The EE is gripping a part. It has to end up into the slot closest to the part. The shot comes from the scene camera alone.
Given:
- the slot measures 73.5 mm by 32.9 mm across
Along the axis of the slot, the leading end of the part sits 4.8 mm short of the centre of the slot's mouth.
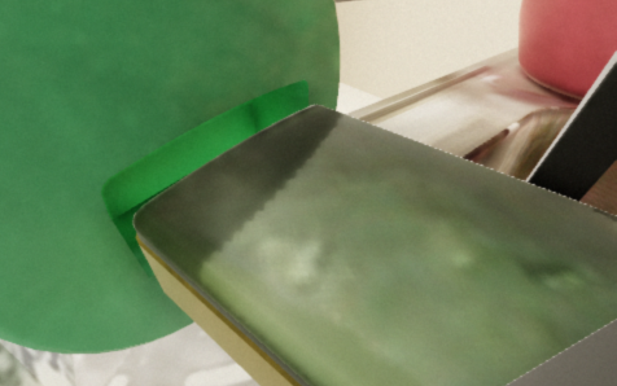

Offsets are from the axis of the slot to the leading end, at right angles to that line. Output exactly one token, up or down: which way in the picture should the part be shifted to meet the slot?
up
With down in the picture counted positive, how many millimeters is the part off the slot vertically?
3.1 mm
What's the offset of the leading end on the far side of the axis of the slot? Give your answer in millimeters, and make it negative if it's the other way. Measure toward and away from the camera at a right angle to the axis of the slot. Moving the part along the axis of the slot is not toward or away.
-0.6
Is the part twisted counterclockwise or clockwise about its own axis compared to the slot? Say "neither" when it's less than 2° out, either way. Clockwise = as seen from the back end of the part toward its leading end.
neither
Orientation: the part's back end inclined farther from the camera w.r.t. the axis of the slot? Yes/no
Yes
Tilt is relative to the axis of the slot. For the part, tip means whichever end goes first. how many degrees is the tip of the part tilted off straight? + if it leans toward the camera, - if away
+3.0°
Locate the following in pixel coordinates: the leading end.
(246, 175)
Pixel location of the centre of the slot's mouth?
(240, 161)
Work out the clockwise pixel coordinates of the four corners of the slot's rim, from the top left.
(85, 179), (309, 71), (306, 153), (149, 278)
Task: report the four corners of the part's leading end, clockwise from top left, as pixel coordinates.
(118, 205), (313, 96), (305, 162), (157, 279)
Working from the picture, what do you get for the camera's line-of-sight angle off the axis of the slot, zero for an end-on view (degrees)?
51.2°
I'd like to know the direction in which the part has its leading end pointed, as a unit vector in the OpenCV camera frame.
[-0.79, -0.45, 0.41]
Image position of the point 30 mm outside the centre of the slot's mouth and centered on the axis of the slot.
(326, 201)
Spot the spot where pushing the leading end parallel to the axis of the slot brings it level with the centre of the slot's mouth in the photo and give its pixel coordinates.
(234, 170)
